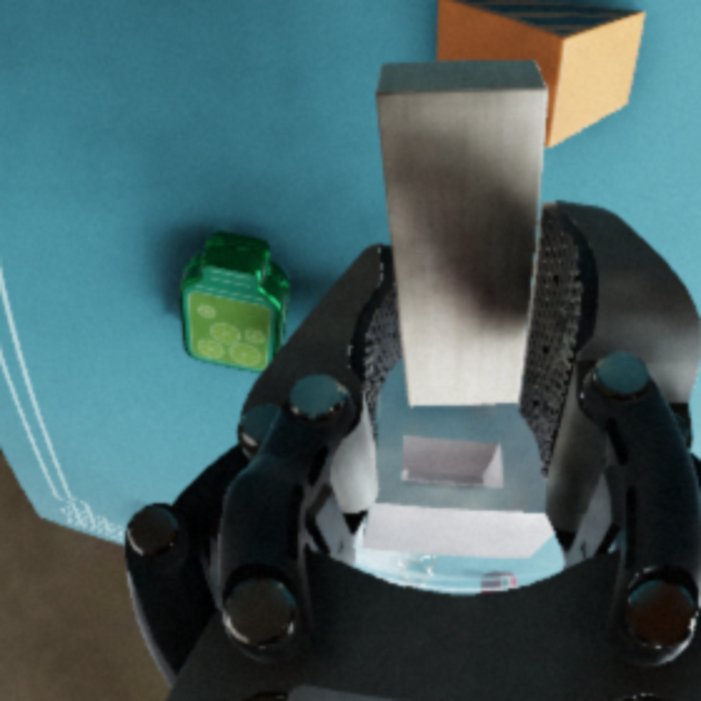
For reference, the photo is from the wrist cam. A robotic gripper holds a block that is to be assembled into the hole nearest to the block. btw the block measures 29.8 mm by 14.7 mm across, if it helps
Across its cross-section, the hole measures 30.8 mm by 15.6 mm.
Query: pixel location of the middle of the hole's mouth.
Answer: x=453, y=461
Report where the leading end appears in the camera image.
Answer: x=462, y=384
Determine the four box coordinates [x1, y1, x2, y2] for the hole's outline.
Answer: [401, 435, 503, 487]
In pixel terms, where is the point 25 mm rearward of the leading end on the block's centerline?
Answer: x=462, y=323
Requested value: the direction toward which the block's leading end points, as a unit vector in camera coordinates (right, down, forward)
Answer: [0.05, 0.75, 0.66]
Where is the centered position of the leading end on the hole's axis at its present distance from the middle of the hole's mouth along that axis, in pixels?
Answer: x=471, y=418
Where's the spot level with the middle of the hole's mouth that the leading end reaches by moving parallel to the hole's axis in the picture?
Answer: x=445, y=430
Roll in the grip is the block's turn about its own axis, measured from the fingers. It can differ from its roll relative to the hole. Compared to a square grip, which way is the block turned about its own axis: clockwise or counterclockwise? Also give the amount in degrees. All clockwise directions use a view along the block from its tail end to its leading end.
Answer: 2.1 degrees counterclockwise
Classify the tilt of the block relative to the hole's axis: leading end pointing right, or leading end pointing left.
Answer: right
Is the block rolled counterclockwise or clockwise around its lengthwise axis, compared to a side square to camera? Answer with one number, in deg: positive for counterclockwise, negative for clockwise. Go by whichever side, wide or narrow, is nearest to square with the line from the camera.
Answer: 2.3
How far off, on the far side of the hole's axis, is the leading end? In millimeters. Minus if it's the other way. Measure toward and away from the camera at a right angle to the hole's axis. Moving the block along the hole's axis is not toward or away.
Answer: 10
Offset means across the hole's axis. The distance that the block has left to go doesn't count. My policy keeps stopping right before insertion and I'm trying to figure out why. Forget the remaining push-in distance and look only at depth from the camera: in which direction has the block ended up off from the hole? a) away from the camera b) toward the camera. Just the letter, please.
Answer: a
